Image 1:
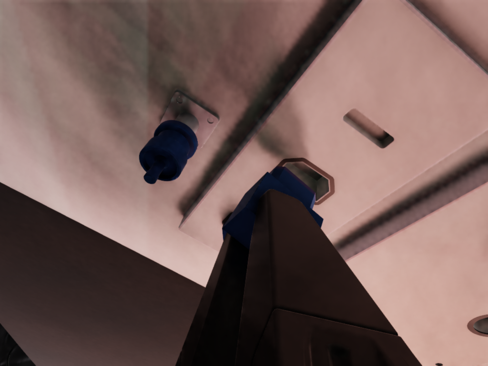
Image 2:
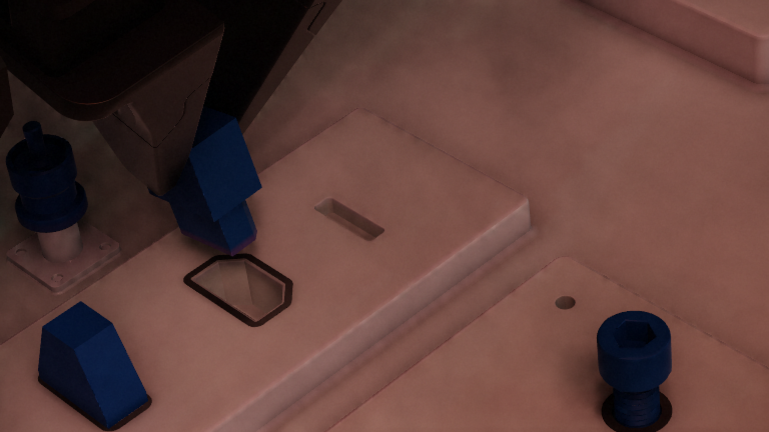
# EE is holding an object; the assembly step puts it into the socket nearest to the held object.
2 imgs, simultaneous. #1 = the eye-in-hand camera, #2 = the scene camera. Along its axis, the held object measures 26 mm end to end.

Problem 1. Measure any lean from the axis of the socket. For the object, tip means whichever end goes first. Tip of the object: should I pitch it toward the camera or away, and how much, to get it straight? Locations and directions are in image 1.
Toward, 4°
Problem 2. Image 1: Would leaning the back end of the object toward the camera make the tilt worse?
Yes
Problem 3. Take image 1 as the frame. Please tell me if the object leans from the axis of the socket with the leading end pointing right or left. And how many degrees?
11° right
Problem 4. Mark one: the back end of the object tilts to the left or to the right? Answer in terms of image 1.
left
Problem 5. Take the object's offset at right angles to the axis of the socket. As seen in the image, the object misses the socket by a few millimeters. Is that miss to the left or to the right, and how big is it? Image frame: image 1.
To the left, 4.1 mm
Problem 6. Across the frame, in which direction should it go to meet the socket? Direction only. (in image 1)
right
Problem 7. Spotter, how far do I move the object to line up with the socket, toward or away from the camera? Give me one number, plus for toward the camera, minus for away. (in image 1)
-4.4 mm
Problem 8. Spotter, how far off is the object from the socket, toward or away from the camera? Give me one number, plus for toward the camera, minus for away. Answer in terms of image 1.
+4.4 mm
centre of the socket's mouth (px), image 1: x=305, y=180
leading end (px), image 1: x=292, y=186
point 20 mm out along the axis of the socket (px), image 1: x=302, y=222
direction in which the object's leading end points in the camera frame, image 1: [0.39, -0.55, 0.74]
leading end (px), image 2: x=222, y=233
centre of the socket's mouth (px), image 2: x=243, y=285
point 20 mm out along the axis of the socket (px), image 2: x=228, y=206
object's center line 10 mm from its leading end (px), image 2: x=205, y=191
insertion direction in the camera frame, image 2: [0.10, 0.76, 0.64]
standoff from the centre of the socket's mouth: 9.1 mm
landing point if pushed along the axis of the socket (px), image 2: x=229, y=269
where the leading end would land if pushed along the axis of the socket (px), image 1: x=294, y=169
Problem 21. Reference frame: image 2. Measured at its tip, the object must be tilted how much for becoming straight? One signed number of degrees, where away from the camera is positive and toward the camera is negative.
+8°
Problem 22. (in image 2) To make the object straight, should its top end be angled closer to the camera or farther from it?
It should be angled closer to the camera.
